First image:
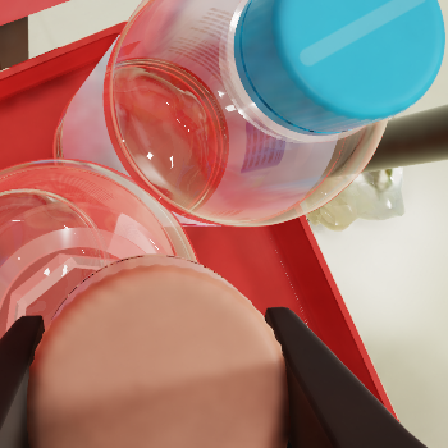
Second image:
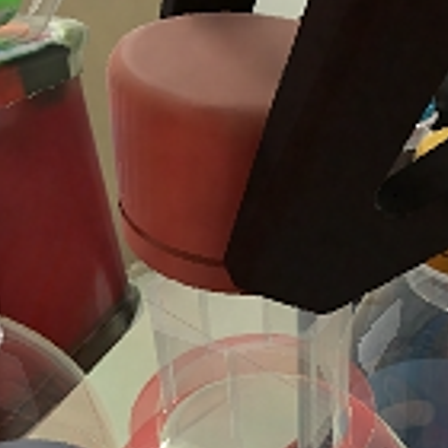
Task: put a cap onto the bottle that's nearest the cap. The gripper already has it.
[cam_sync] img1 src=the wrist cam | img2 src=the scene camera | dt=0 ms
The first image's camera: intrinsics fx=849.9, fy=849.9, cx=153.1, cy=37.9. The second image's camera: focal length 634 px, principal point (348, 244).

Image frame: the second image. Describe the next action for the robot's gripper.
Tilt the cap's tail end 4° left and 9° away from the camera, pivoting on its leading end. Move the cap 7.3 mm toward the camera. Then guide it straight on.
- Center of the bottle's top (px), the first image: (95, 346)
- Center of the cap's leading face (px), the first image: (154, 371)
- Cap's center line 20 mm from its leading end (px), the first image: (159, 405)
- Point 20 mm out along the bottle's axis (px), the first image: (119, 368)
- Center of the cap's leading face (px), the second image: (248, 214)
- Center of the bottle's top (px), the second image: (248, 289)
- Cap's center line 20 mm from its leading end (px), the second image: (253, 58)
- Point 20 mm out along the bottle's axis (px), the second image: (239, 126)
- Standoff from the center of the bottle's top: 6.3 mm
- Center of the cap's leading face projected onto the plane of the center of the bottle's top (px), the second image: (250, 258)
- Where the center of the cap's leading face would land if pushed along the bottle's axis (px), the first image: (145, 364)
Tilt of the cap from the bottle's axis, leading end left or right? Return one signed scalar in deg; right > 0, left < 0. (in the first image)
10
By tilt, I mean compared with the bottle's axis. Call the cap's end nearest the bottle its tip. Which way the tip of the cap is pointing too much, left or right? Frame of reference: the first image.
It points too much to the right.
